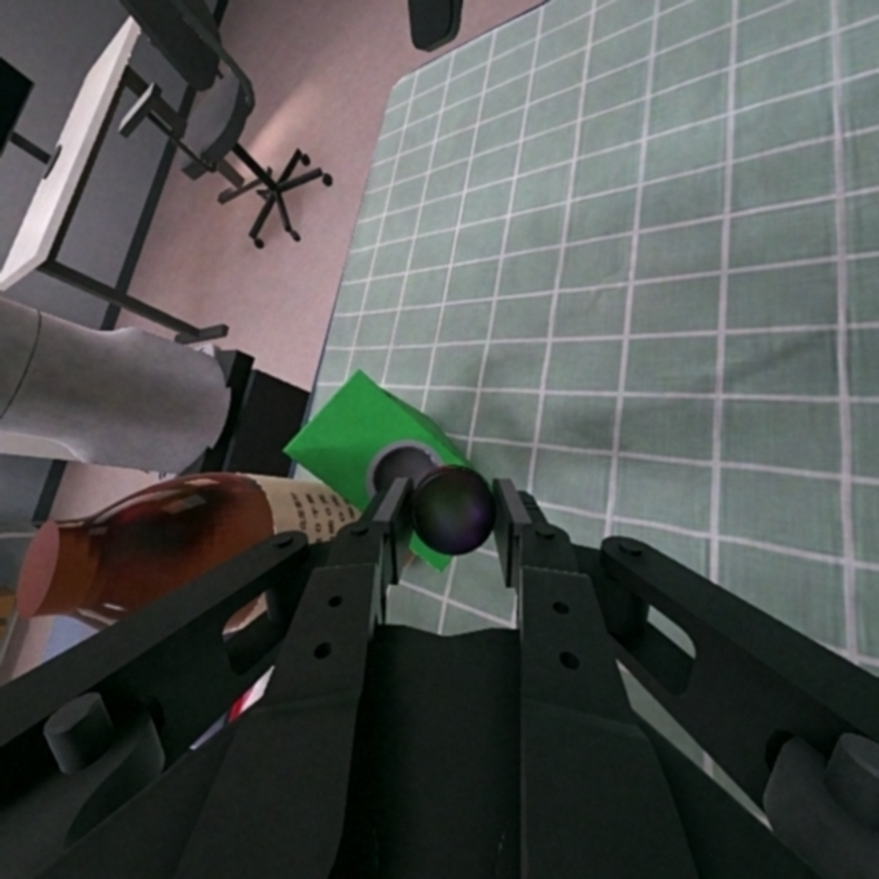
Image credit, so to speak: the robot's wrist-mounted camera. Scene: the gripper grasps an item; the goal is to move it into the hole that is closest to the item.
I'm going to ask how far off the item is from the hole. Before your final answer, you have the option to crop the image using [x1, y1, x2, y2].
[310, 390, 510, 590]
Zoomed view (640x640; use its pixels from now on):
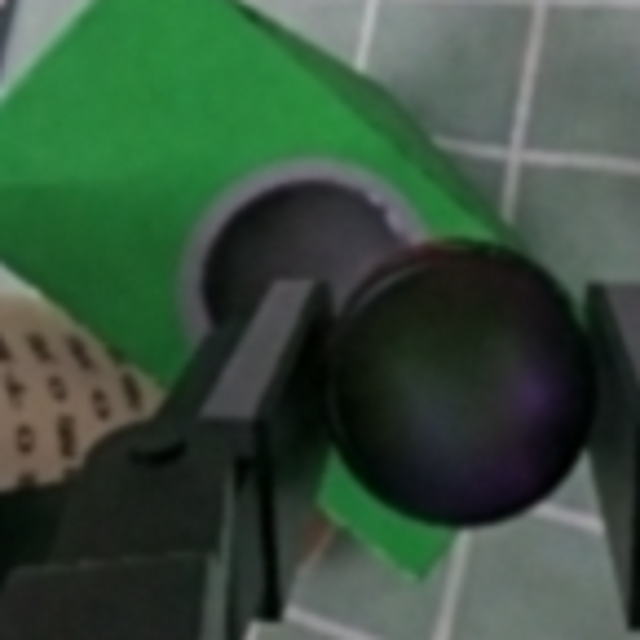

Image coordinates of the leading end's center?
[457, 367]

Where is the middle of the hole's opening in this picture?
[311, 287]

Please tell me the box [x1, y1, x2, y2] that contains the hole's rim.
[200, 180, 417, 393]

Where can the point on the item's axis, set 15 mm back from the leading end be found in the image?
[458, 381]

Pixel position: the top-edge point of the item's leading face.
[458, 238]

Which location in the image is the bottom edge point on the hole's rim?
[312, 393]

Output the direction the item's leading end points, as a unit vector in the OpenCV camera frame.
[0.04, 0.11, 0.99]

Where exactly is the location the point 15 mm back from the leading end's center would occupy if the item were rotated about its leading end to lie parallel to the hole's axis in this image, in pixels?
[493, 405]

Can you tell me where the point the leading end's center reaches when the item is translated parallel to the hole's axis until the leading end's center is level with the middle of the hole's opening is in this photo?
[397, 304]

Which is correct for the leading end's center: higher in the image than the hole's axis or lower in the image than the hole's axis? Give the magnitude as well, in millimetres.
lower, 3.5 mm

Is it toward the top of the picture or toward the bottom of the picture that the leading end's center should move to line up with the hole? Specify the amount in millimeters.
up, 3.5 mm

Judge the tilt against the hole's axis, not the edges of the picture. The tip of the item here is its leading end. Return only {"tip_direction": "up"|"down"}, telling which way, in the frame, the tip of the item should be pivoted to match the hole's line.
{"tip_direction": "up"}

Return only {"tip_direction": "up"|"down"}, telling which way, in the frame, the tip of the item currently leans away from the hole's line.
{"tip_direction": "down"}

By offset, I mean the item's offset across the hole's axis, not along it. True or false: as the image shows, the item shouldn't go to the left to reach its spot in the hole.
False

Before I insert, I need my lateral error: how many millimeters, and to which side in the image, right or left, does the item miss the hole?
14.4 mm, right

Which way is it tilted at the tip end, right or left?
right

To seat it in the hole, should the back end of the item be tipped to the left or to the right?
right
